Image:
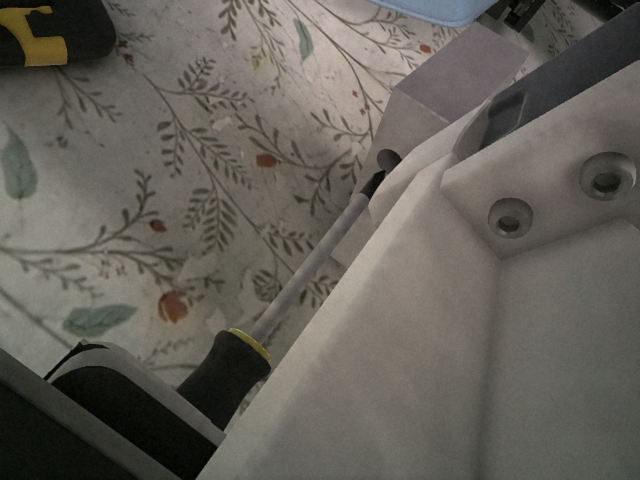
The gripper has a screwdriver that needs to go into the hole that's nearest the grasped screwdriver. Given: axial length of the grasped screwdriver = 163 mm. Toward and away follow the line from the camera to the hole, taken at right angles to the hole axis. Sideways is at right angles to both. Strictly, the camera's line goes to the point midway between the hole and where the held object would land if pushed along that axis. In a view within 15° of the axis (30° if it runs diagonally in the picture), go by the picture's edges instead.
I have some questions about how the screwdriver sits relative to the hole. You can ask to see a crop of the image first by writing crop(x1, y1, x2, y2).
crop(340, 120, 450, 230)
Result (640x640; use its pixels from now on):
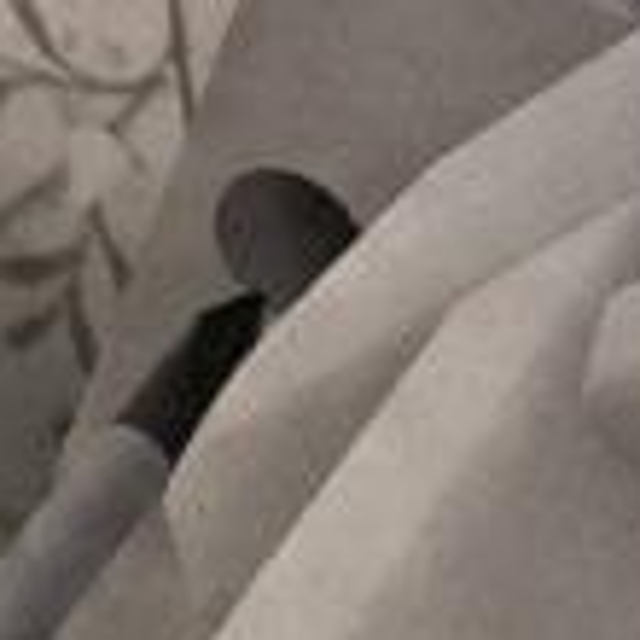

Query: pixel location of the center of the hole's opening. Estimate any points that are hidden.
(290, 246)

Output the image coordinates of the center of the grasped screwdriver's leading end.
(259, 296)

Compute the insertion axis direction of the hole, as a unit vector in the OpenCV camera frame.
[0.60, -0.59, 0.54]

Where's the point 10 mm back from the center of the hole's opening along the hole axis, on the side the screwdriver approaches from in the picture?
(201, 331)

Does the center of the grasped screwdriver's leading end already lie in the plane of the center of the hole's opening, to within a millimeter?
yes

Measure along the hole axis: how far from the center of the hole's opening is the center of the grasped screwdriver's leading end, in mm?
0.9 mm

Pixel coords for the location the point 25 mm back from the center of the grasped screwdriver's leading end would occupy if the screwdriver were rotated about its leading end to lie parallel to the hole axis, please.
(27, 521)

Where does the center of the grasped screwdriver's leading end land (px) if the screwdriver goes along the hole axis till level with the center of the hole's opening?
(266, 289)

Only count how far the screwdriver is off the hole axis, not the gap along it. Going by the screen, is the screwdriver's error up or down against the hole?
The error is down on the screen.

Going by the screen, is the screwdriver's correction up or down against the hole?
The correction is up on the screen.

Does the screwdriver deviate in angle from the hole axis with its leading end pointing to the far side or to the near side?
near side

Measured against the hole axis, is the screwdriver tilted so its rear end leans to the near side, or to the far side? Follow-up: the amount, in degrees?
far side, 8 degrees

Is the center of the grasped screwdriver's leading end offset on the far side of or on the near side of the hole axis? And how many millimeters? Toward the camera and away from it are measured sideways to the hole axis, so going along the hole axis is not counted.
far side, 4.0 mm

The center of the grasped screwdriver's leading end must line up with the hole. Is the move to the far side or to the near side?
near side
